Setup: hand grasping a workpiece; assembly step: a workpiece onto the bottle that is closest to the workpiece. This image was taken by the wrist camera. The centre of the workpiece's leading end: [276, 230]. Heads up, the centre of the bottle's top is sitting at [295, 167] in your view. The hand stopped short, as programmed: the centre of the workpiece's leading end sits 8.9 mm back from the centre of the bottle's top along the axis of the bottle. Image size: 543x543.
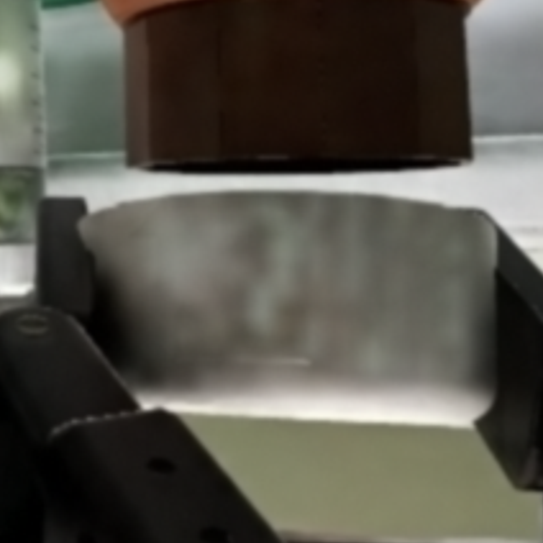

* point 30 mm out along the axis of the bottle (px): [302, 382]

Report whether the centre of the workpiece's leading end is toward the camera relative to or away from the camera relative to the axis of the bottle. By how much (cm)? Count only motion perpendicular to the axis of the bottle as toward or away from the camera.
Hard to tell from this view: probably between 2.10 cm toward and 0.70 cm away. A closer look or another angle would help.

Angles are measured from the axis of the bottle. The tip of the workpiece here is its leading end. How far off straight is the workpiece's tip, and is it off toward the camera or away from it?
10°, away from the camera

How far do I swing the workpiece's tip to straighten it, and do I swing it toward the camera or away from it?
10°, toward the camera
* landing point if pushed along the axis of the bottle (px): [274, 164]
